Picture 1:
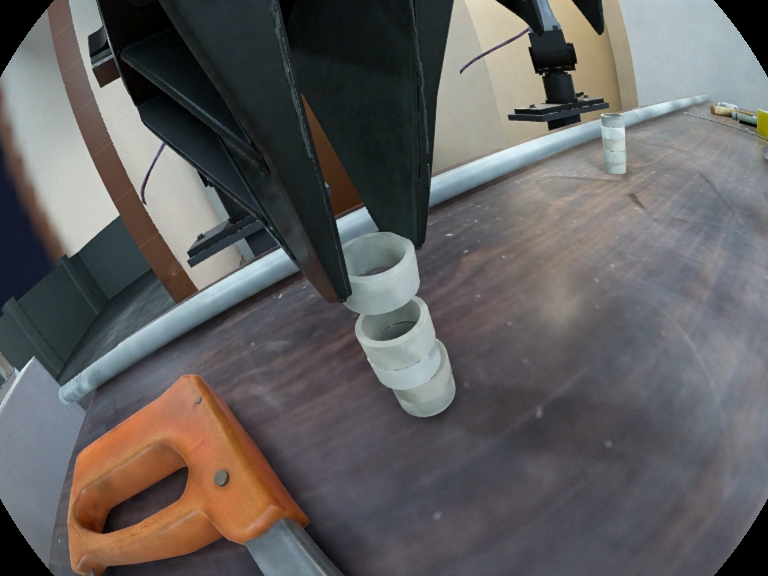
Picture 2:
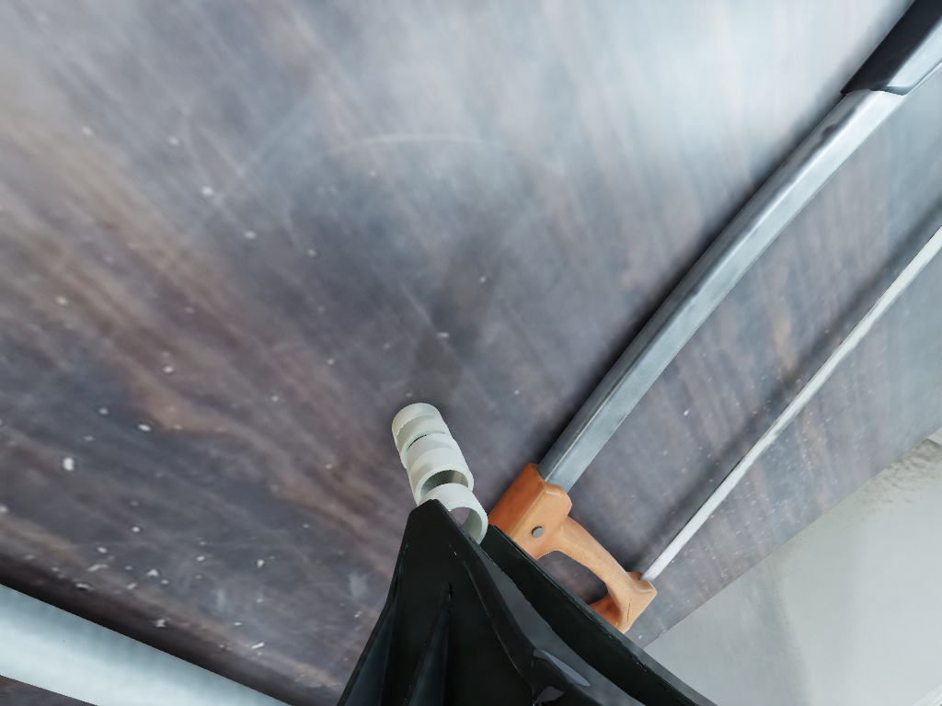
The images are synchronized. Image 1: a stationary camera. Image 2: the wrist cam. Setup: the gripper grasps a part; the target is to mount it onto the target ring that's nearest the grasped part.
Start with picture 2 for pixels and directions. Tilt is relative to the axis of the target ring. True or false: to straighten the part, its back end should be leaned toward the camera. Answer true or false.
false

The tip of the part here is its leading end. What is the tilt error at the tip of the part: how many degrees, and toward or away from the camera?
7° away from the camera

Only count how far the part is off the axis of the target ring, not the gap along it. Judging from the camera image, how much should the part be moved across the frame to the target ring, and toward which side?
2.1 mm toward the right

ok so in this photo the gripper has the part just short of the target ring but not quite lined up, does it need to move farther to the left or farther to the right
farther to the right
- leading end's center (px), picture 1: [379, 286]
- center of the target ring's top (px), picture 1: [390, 317]
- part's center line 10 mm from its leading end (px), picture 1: [371, 255]
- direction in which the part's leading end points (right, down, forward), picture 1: [0.19, 0.75, 0.63]
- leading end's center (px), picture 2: [445, 511]
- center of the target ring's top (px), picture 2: [444, 490]
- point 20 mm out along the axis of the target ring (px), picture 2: [461, 534]
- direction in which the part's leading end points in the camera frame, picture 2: [-0.36, -0.27, 0.89]
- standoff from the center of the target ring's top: 9.4 mm
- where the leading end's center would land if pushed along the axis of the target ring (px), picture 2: [438, 492]
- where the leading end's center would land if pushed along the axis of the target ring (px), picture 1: [390, 312]
